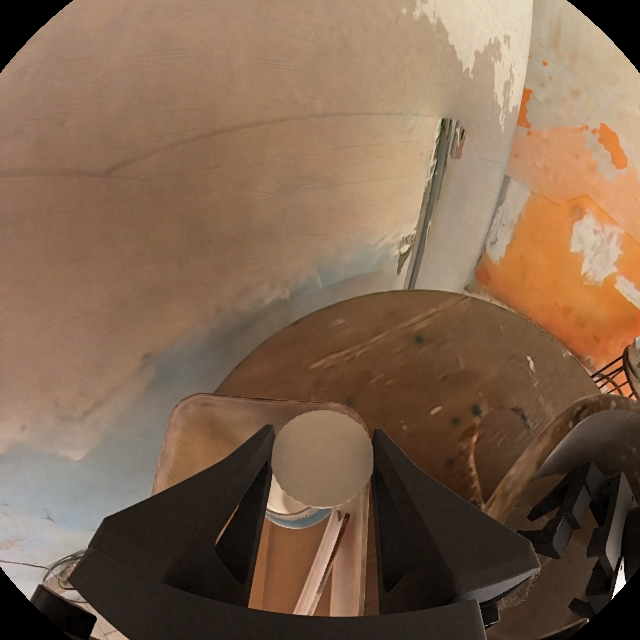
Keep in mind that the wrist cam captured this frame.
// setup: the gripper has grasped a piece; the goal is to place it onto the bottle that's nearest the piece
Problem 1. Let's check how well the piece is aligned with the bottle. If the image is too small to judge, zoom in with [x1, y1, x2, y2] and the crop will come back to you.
[210, 320, 490, 600]
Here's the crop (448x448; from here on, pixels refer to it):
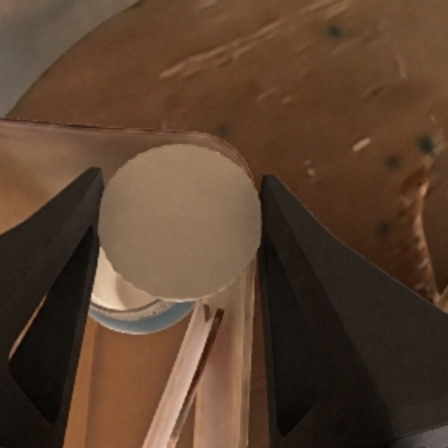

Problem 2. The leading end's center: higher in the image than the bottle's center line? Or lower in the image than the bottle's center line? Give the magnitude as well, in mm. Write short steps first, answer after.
Leading end at (180, 229), bottle at (120, 254)
Gap along the axis ≈ 1.0 mm
Pushed straight on, it lands at (180, 229)
Its miss has a component of 25.2 px up in the image
Scale that way ≈ 3.5 px/mm
Offset = 25.2 / 3.5 = 7.2 mm
Answer: higher, 7.2 mm
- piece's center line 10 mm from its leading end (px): (180, 221)
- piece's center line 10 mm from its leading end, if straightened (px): (179, 222)
